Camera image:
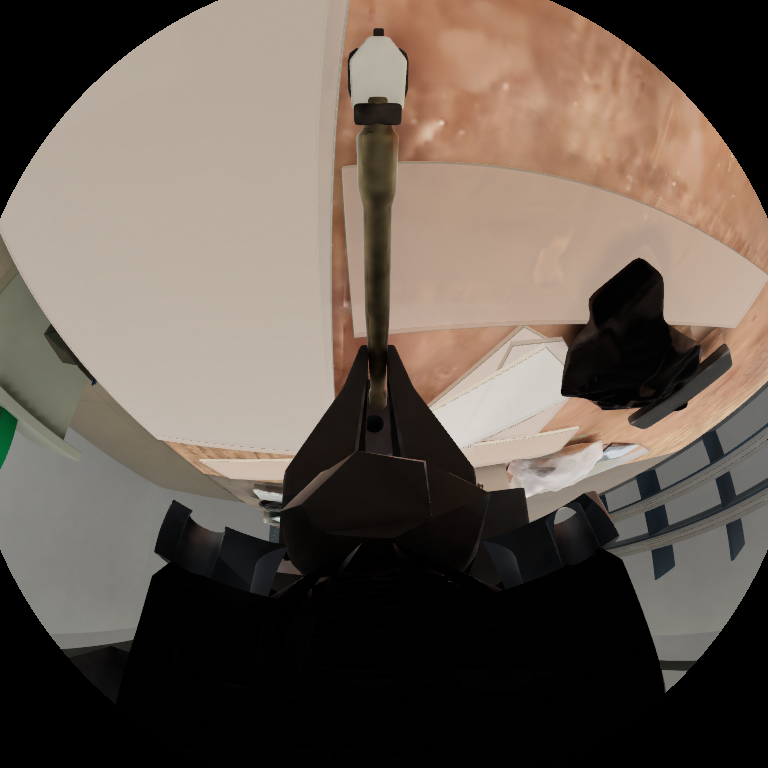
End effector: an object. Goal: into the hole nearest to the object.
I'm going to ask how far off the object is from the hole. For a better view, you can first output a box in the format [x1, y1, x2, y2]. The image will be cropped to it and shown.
[340, 340, 440, 440]
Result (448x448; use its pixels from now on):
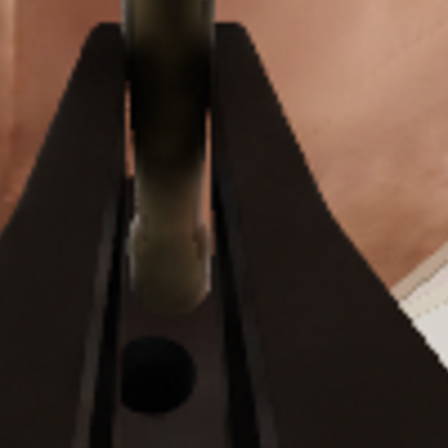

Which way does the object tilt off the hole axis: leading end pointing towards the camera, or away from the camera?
Towards

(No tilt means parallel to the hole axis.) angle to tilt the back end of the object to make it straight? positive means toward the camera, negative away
+4°

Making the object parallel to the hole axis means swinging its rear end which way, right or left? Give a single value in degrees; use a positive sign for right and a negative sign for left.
+1

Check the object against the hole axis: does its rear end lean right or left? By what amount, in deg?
Left, 1°

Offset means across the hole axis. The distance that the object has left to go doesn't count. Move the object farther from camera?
No
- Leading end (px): x=170, y=285
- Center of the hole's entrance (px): x=152, y=375
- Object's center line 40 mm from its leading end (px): x=168, y=64
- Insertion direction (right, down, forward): [-0.03, 0.57, 0.82]
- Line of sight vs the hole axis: 27°
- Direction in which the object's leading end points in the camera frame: [-0.01, 0.62, 0.78]
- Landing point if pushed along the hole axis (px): x=168, y=358
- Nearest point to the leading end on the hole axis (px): x=152, y=303
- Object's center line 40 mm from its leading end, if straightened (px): x=174, y=82
